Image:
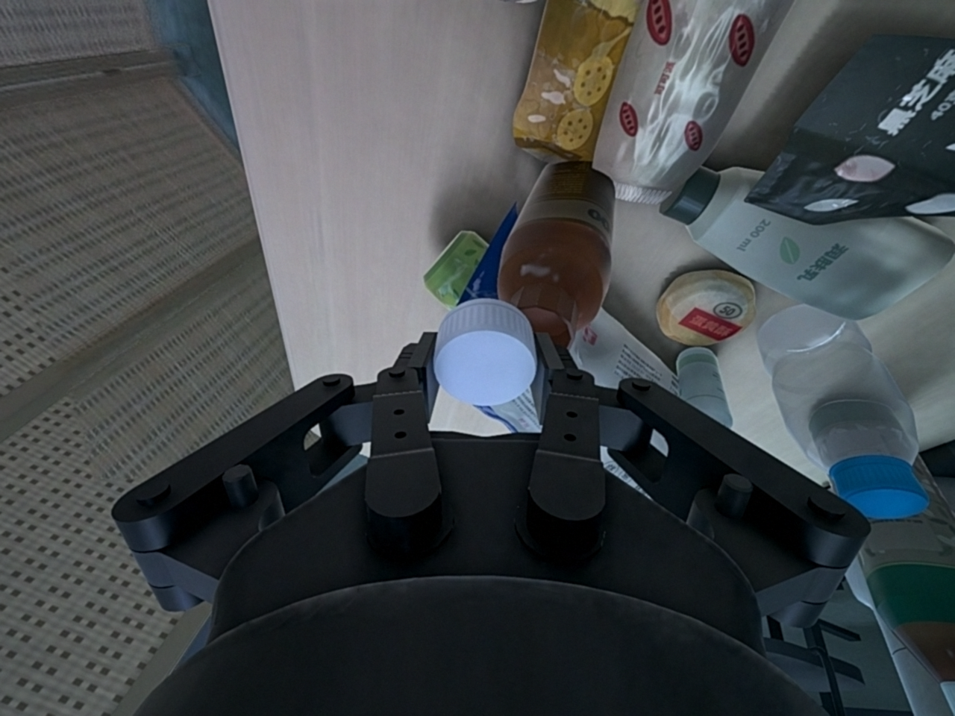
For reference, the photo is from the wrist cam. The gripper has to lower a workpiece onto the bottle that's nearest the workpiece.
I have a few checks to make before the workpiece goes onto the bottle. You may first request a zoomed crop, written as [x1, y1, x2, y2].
[380, 160, 660, 440]
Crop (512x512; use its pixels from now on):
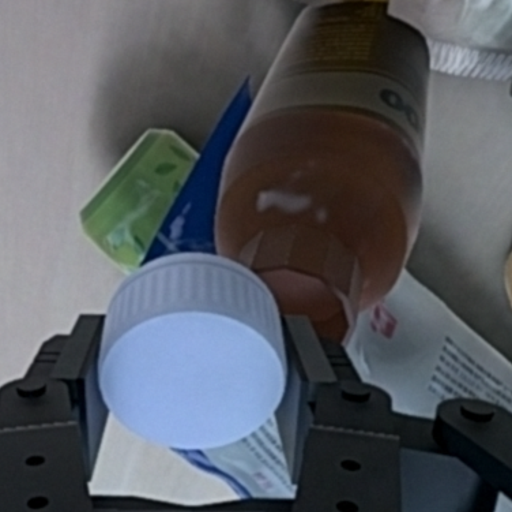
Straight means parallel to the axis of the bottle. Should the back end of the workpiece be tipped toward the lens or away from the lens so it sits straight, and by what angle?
Away from the lens, 9°
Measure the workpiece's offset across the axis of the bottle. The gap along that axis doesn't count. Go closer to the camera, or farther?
Farther.
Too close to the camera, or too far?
Too close.
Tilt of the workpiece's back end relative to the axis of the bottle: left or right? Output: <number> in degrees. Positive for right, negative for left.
14
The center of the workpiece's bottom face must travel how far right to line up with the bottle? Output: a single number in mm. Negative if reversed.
20.4
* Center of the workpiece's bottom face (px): (192, 324)
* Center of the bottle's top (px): (286, 320)
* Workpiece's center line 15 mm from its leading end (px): (192, 367)
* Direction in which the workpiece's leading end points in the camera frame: [0.02, -0.64, 0.77]
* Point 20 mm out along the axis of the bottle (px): (270, 377)
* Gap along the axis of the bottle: 16.9 mm
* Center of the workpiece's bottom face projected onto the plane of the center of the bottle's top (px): (211, 279)
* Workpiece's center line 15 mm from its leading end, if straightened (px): (172, 370)
